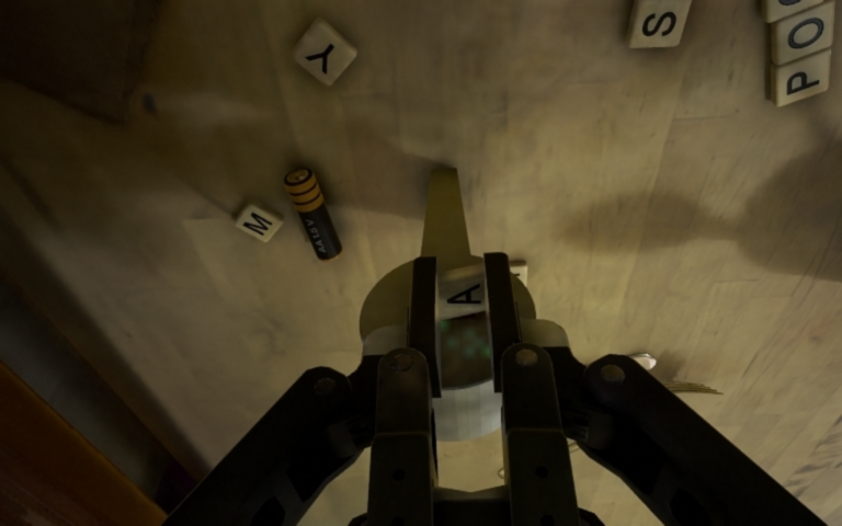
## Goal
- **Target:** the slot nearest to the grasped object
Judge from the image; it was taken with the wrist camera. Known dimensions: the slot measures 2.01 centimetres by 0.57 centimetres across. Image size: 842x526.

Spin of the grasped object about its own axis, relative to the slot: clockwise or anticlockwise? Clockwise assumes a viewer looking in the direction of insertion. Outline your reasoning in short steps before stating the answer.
Across its leading end, its midline runs from [434, 317] to [489, 305]
Matched to the slot, that would run from [433, 312] to [490, 310]
So it's rolled about 13° anticlockwise
=> Anticlockwise
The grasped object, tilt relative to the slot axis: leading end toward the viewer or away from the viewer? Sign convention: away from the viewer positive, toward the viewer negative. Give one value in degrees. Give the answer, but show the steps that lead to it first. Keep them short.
If it were straight, the grasped object would be seen about 40° from end-on
It's seen about 38° from end-on
Its back end leans 40 - 38 = 2° toward the viewer, so its leading end points away from the viewer
=> 2
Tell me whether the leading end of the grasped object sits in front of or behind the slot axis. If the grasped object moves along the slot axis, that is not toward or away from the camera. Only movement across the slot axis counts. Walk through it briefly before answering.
Leading end at [461, 311], slot at [446, 312]
Gap along the axis ≈ 3.5 mm
Pushed straight in, it lands at [462, 318]
Its miss has a component of 7.1 px toward the viewer
Scale that way ≈ 2.25 px/mm
Offset = 7.1 / 2.25 = 3.2 mm
=> In front
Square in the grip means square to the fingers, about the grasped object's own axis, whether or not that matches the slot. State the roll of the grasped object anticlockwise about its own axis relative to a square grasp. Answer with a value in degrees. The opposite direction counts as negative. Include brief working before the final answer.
Across its leading end, its midline runs from [434, 317] to [489, 305]
Square in the fingers, that would run from [433, 312] to [490, 310]
So it's rolled about 13° anticlockwise
=> 13
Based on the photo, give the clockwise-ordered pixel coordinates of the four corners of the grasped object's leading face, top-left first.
[432, 312], [487, 300], [491, 310], [435, 323]
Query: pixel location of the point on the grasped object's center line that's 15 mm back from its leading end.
[460, 282]
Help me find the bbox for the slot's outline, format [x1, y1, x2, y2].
[417, 304, 476, 320]
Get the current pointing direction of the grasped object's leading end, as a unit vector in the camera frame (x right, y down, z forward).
[0.09, 0.69, 0.72]
